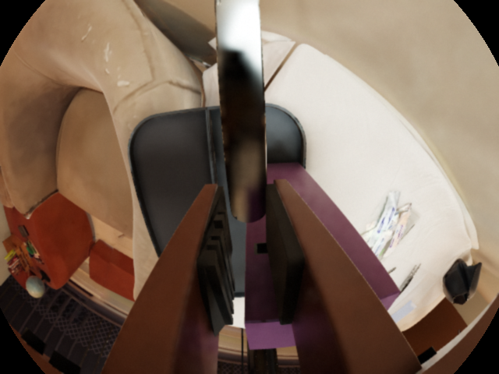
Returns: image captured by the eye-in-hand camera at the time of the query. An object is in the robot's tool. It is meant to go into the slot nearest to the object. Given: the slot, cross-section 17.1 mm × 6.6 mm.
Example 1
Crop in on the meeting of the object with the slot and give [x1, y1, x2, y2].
[150, 90, 330, 270]
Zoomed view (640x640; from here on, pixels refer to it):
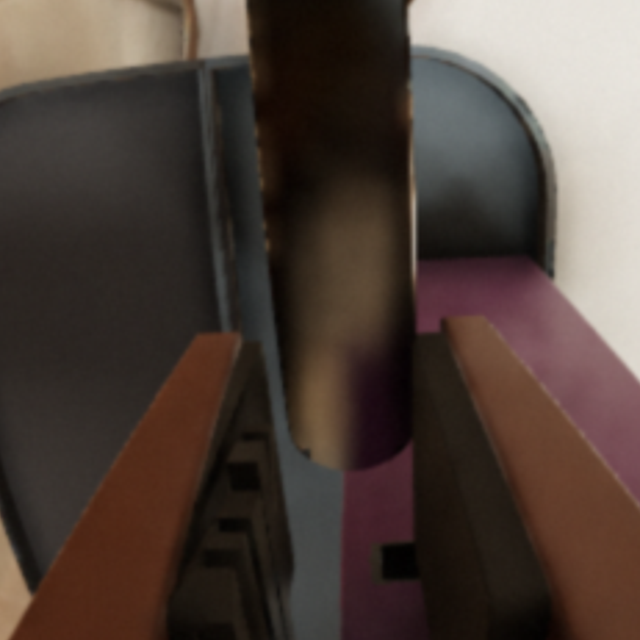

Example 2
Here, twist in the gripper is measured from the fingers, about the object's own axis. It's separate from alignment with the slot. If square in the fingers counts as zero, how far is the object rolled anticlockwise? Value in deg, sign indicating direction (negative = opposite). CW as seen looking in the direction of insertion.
0

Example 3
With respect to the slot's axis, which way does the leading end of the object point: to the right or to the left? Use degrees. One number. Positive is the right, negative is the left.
-2

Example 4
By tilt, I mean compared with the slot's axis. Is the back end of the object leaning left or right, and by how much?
Right, 2°

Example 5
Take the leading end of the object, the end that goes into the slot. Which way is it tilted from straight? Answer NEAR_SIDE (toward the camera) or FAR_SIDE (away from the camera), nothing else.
FAR_SIDE

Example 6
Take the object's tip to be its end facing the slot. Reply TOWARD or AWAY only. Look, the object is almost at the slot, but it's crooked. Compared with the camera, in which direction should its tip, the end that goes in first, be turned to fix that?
TOWARD

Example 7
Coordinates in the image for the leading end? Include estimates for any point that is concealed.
(354, 463)

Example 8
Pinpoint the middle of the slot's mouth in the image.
(454, 557)

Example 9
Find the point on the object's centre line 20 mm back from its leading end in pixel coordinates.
(344, 297)

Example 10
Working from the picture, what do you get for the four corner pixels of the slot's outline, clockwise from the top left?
(379, 544), (521, 533), (532, 568), (381, 581)

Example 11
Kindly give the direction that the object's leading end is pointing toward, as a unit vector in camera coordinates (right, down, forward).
[0.04, 0.82, 0.56]

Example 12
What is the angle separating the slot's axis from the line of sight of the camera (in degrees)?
50

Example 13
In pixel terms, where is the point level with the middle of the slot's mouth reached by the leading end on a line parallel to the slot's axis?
(361, 563)
